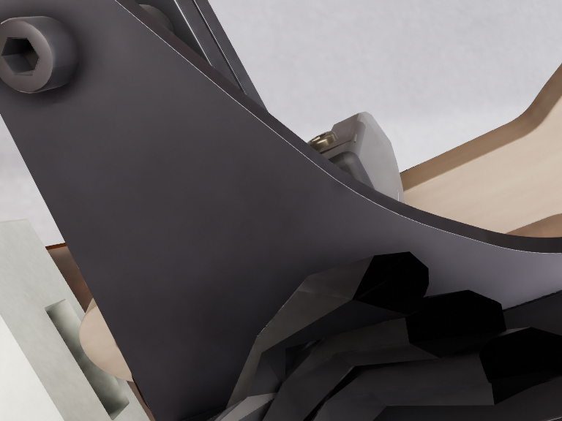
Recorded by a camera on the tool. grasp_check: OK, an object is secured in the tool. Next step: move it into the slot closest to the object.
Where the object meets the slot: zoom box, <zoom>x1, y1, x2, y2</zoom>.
<zoom>0, 231, 190, 421</zoom>
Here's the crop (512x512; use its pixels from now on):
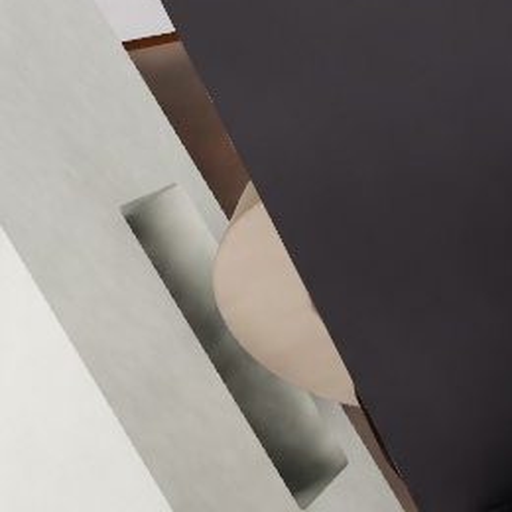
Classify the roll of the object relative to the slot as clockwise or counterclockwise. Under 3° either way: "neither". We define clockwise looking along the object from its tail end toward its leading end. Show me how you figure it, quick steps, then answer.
Across its leading end, its midline runs from (213, 276) to (303, 367)
Matched to the slot, that would run from (230, 258) to (289, 387)
So it's rolled about 27° counterclockwise
So: counterclockwise
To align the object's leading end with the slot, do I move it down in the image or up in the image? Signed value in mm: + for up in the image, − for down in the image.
-0.3
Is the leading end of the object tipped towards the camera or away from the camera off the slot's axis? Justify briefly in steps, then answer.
If it were straight, the object would be seen about 61° from end-on
It's seen about 52° from end-on
Its tail end leans 61 - 52 = 9° towards the camera, so its leading end points away from the camera
So: away
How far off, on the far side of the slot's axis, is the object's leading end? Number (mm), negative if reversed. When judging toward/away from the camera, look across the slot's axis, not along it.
+1.7
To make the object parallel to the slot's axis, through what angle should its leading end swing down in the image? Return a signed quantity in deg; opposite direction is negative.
+7
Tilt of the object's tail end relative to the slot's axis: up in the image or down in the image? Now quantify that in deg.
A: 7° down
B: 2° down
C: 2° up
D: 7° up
A
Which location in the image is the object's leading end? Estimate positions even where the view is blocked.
(259, 323)
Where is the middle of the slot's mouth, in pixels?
(238, 339)
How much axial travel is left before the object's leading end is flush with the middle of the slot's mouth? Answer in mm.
1.4 mm
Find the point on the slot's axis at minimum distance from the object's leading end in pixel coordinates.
(252, 331)
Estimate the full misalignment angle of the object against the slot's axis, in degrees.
12
